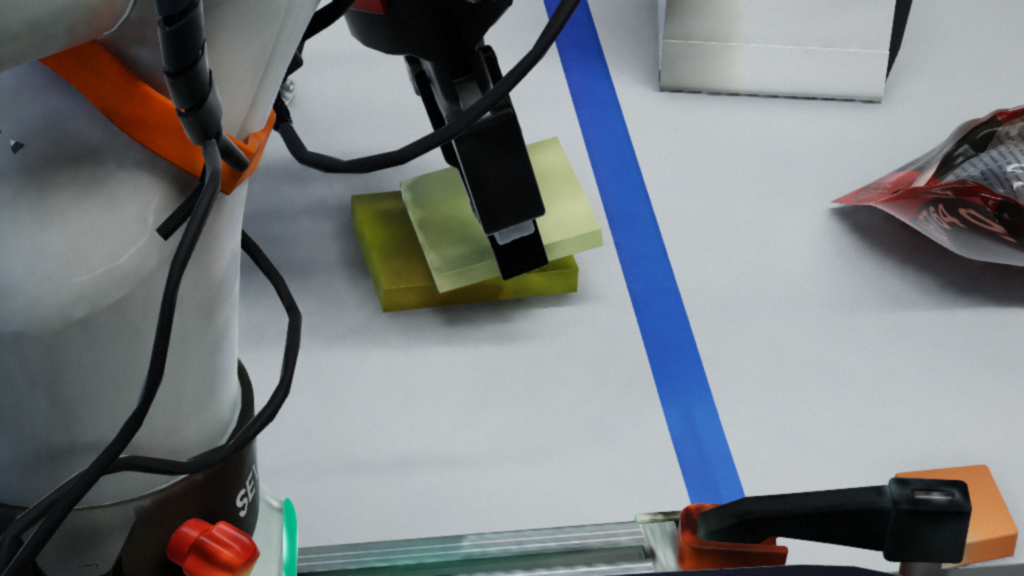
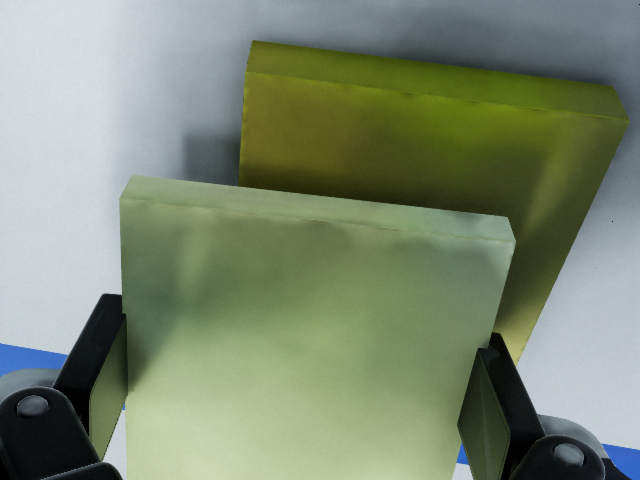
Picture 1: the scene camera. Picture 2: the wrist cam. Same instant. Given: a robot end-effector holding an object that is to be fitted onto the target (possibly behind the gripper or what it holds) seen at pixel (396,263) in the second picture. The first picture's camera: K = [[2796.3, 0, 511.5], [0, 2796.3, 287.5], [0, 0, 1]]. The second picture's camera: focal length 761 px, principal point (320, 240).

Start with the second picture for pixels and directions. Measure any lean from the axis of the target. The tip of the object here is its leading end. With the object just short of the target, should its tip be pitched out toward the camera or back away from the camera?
Out toward the camera
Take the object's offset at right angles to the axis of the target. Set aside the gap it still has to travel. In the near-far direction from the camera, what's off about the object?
It's too far from the camera.
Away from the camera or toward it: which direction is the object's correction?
Toward the camera.
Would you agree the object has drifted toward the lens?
No
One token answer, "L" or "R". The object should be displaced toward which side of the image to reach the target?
R
